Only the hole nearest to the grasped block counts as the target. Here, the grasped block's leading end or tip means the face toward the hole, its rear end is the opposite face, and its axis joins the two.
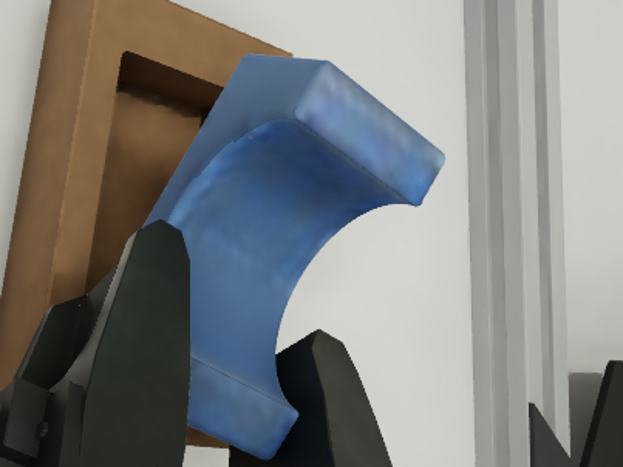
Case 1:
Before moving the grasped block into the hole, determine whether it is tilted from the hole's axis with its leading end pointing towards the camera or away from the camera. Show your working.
Leading end at [221, 234]
20 mm back along its center line: [270, 259]
If it were straight, that would be at [290, 227]
The difference has a component of 18.8 px towards the camera
At about 4.63 px/mm, that's 18.8 / 4.63 = 4.1 mm
Its rear end leans asin(4.1 / 20) = 12° that way, so its leading end points away from the camera
Final answer: away
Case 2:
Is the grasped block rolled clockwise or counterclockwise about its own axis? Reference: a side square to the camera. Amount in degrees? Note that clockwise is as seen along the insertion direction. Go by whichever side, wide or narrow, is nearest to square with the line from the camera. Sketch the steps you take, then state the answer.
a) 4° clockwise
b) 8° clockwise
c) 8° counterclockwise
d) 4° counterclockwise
Across its leading end, its midline runs from [139, 374] to [302, 95]
Square to the camera, that would run from [148, 378] to [294, 89]
So it's rolled about 4° clockwise
Final answer: a
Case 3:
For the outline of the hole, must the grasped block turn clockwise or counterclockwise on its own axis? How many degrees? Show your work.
Across its leading end, its midline runs from [139, 374] to [302, 95]
Matched to the hole, that would run from [176, 386] to [268, 76]
So it's rolled about 15° clockwise
Final answer: counterclockwise, 15°
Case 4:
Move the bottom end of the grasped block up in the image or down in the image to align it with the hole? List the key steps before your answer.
Leading end at [221, 234], hole at [167, 220]
Gap along the axis ≈ 17.9 mm
Pushed straight in, it lands at [169, 239]
Its miss has a component of 19.4 px down in the image
Scale that way ≈ 5.0 px/mm
Offset = 19.4 / 5.0 = 3.9 mm
Final answer: up
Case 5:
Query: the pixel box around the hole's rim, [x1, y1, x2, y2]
[72, 48, 248, 382]
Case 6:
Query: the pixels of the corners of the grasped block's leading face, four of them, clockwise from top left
[243, 50], [357, 136], [201, 404], [71, 342]
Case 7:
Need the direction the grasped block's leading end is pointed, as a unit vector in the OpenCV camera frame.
[-0.47, -0.24, 0.85]
